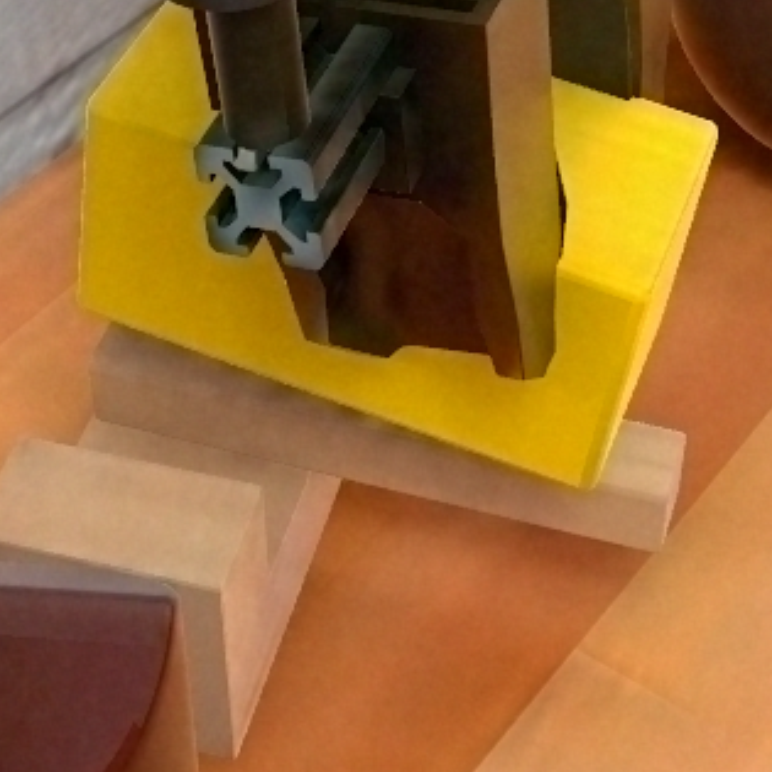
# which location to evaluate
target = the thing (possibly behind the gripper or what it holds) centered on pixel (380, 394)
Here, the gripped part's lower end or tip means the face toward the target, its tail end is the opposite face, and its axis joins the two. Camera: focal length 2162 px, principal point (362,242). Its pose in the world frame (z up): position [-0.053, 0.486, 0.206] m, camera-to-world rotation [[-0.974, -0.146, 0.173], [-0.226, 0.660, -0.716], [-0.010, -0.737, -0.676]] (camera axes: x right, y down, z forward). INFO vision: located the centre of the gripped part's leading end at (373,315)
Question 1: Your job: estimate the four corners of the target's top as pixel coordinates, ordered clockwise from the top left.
(119,299), (687,426), (666,498), (82,362)
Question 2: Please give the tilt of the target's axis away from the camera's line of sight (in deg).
43°
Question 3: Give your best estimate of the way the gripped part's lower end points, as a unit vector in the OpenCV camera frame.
[-0.12, 0.72, 0.68]
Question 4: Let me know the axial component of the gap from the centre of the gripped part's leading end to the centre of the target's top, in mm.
12.1 mm
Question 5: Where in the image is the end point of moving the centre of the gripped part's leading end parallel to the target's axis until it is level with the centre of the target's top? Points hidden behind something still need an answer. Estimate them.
(374,390)
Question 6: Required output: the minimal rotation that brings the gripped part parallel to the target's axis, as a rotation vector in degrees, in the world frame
[-1, 8, 0]
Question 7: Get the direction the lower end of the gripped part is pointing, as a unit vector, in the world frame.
[0.13, 0.02, -0.99]
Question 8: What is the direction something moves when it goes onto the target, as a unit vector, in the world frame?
[0.00, 0.00, -1.00]
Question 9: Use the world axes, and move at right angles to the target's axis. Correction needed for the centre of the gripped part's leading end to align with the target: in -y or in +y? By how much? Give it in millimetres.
+y, 0.4 mm
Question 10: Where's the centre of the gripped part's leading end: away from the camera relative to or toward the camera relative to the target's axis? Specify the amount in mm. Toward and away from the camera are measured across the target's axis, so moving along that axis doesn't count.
away, 0.5 mm
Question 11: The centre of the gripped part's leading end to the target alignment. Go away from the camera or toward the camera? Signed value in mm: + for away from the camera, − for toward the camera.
-0.5
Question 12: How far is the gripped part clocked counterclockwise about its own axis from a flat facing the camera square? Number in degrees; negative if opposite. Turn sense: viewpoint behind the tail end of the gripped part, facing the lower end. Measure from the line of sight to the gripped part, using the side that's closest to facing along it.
-13
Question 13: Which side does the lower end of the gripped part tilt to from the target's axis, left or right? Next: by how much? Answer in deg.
left, 8°
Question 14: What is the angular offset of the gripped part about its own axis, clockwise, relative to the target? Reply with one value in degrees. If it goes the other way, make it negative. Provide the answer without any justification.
3
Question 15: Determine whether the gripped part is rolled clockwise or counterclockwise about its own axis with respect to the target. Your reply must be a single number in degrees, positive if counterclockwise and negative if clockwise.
-3
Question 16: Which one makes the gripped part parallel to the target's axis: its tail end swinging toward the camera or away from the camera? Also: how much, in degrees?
away, 1°
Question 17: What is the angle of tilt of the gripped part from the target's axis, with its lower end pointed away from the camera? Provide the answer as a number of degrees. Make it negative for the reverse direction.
1
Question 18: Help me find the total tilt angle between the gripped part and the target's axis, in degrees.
8°
